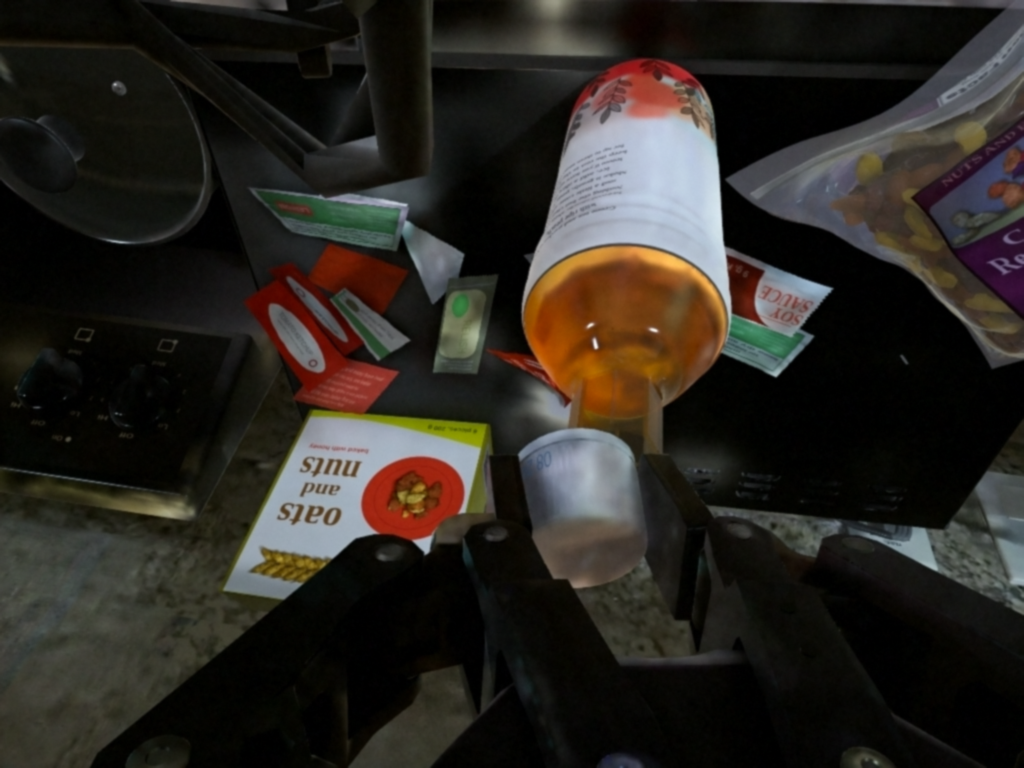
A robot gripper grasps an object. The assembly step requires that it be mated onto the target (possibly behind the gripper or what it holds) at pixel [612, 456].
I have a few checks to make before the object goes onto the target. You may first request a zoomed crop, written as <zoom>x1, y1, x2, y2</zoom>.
<zoom>350, 340, 660, 650</zoom>
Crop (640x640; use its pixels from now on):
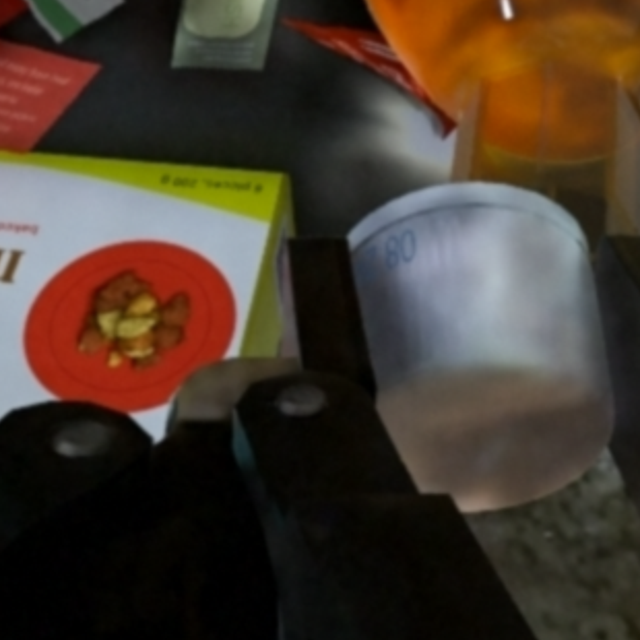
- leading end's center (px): (460, 269)
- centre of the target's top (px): (542, 240)
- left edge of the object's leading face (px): (332, 275)
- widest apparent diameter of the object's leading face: 256 px
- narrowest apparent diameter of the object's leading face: 163 px
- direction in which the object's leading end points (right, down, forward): [-0.03, -0.68, 0.74]
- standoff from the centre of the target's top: 12 mm
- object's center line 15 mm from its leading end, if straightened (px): (450, 373)
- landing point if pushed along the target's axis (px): (468, 195)
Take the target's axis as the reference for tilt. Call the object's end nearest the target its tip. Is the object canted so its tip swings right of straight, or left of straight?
Left
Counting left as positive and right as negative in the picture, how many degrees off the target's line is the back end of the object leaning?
-10°
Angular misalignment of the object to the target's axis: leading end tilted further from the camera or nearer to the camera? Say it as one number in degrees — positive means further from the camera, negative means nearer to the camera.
+1
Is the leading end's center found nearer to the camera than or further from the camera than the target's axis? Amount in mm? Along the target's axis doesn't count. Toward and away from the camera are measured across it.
8 mm nearer
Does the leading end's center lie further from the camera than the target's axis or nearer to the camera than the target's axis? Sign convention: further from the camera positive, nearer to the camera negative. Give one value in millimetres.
-8
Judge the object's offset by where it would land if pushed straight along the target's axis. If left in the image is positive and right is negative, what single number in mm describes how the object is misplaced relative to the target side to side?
+10 mm
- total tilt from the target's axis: 10 deg
